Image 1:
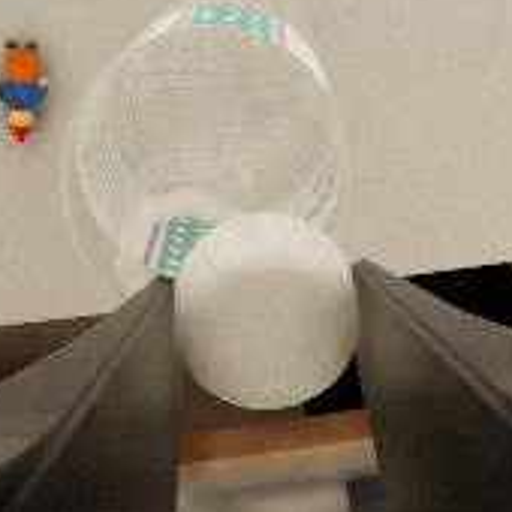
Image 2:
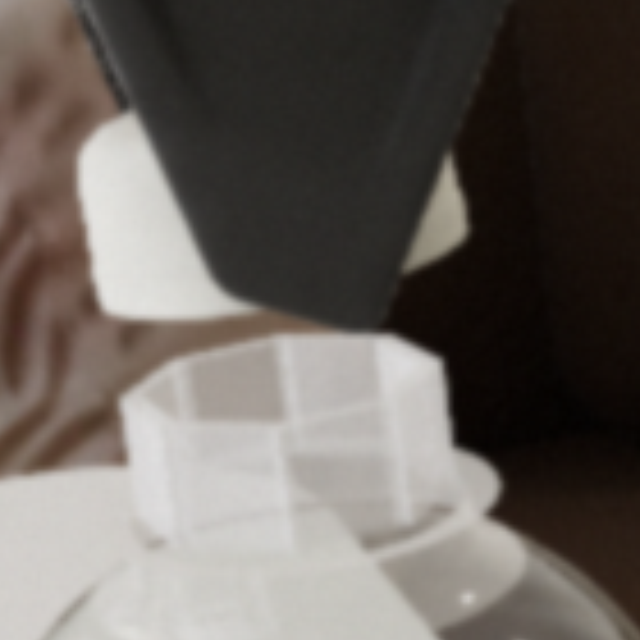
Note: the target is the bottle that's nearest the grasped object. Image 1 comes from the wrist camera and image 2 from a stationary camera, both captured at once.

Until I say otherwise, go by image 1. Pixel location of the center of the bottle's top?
(184,271)

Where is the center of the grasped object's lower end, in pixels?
(264,298)

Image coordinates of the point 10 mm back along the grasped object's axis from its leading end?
(267,326)

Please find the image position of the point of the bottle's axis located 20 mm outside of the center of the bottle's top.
(170,335)

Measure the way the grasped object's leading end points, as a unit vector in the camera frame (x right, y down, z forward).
[-0.01, -0.35, 0.94]

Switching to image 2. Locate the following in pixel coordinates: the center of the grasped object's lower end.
(282,263)

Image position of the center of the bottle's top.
(278,379)

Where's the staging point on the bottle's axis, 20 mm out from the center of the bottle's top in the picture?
(242,113)

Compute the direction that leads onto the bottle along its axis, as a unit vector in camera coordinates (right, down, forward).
[0.16, 0.96, 0.24]

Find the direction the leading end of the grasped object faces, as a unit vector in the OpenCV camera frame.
[0.22, 0.96, 0.19]

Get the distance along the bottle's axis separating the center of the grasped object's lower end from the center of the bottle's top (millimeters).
5.2

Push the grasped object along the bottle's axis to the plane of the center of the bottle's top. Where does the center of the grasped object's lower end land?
(290,327)

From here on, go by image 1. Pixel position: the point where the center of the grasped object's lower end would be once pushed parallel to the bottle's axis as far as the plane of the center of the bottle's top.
(264,283)

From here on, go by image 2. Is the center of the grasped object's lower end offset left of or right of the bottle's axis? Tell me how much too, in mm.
1.4 mm right

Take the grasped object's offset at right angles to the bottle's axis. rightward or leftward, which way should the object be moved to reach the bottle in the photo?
leftward

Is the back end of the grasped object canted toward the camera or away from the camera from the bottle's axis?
Away

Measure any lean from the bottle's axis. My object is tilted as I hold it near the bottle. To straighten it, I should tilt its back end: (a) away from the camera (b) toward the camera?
b

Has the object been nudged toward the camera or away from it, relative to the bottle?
Away from it

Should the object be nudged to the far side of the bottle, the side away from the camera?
No

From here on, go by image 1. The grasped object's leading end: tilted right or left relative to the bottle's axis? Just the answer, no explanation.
Left

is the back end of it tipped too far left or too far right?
right
